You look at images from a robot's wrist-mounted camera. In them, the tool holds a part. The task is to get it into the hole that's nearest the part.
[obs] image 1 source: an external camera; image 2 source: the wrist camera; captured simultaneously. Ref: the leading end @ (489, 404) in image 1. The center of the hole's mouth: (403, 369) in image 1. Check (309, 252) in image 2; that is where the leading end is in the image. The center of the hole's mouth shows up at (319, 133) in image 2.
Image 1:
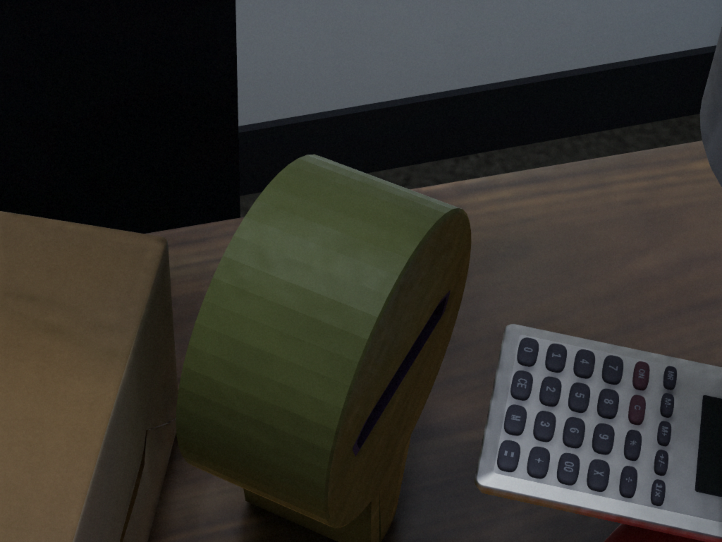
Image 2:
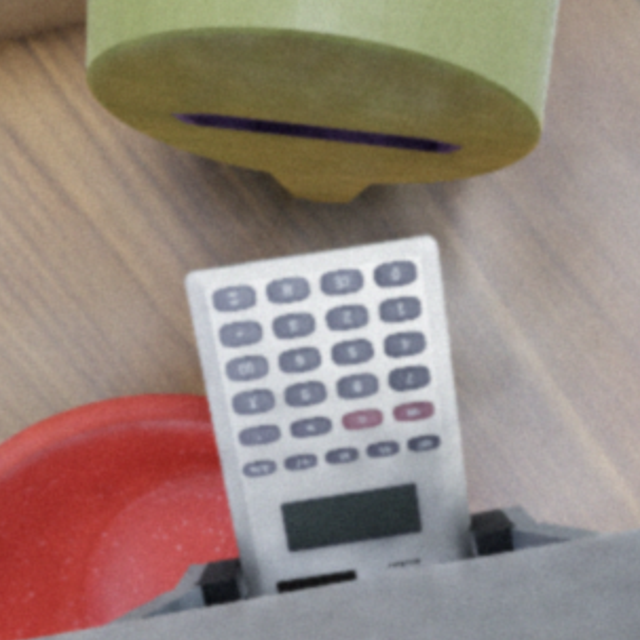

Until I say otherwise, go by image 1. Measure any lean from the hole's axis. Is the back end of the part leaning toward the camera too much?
No
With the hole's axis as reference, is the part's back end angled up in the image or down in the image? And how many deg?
up, 10.1 degrees
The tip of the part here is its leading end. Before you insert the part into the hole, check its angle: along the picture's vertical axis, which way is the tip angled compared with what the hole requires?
Down
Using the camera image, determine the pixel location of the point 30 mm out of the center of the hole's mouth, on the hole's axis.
(507, 412)
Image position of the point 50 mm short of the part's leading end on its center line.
(679, 444)
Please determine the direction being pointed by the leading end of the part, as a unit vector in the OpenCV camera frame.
[-0.98, -0.20, 0.09]
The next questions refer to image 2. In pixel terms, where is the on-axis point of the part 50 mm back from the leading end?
(345, 471)
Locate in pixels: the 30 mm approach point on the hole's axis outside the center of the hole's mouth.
(307, 277)
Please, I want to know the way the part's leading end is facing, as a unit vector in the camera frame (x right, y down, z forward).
[-0.15, -0.97, -0.19]
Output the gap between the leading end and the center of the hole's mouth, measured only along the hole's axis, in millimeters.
25 mm
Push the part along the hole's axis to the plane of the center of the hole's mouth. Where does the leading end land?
(319, 133)
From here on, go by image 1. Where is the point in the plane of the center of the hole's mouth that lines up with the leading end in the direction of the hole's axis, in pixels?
(403, 369)
